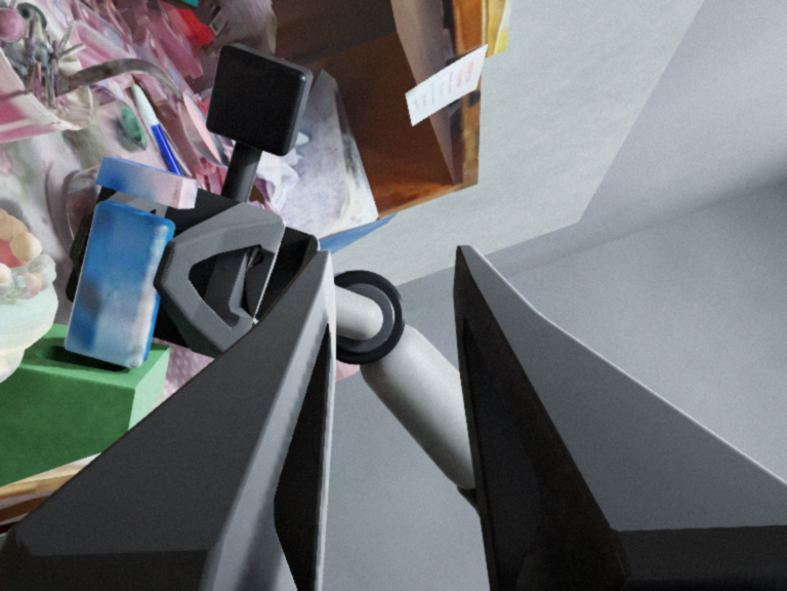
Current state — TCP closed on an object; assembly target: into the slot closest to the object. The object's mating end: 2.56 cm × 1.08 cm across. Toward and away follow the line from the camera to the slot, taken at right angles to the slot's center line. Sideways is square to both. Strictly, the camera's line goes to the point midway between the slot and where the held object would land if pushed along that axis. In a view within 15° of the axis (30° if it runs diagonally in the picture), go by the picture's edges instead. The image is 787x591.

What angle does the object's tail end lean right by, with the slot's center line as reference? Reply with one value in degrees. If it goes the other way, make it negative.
+1
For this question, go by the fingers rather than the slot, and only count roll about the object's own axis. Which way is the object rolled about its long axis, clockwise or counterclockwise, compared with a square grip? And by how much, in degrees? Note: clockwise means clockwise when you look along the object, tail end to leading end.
Clockwise, 1°
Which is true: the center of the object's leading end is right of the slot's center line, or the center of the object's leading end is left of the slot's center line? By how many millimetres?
Right, 6.2 mm
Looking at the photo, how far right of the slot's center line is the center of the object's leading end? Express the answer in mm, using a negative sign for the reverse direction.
+6.2
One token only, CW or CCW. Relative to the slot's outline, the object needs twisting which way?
CCW
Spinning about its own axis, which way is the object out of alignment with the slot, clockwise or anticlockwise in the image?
It's out clockwise.
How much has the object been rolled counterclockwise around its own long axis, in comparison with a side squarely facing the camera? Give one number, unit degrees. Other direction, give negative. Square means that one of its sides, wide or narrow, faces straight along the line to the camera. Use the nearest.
-23
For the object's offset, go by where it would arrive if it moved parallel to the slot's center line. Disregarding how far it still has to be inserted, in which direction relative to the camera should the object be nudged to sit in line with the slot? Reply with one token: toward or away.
away
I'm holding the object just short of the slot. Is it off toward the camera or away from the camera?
It's off toward the camera.
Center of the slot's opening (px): (84, 358)
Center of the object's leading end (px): (105, 358)
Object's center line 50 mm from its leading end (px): (132, 212)
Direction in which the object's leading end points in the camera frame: [-0.27, 0.94, 0.19]
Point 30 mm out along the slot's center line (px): (98, 272)
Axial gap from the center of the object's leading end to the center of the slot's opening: 2.0 mm
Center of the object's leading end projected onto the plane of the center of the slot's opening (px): (104, 363)
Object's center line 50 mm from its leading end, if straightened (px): (129, 211)
